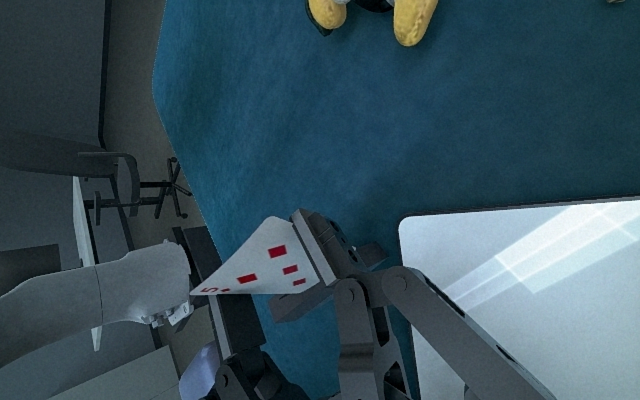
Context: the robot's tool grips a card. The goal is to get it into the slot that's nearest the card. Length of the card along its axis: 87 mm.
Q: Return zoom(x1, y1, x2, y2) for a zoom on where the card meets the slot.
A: zoom(170, 110, 460, 400)
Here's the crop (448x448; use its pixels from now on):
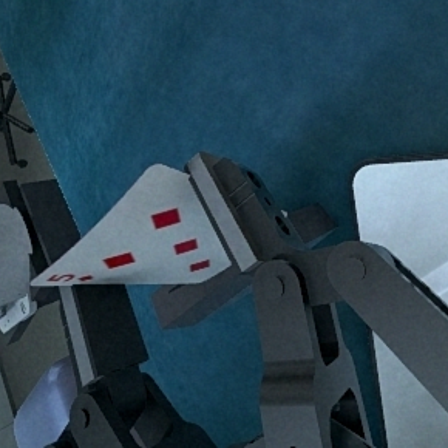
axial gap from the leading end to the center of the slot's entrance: 7 mm
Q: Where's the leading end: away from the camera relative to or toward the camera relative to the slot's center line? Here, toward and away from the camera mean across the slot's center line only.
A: toward
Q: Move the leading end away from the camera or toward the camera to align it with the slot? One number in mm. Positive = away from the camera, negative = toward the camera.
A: 23
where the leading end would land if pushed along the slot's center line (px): [251, 253]
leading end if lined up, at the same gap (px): [201, 263]
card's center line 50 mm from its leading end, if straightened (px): [174, 241]
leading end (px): [244, 252]
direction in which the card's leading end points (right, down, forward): [0.52, 0.31, 0.80]
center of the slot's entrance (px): [209, 264]
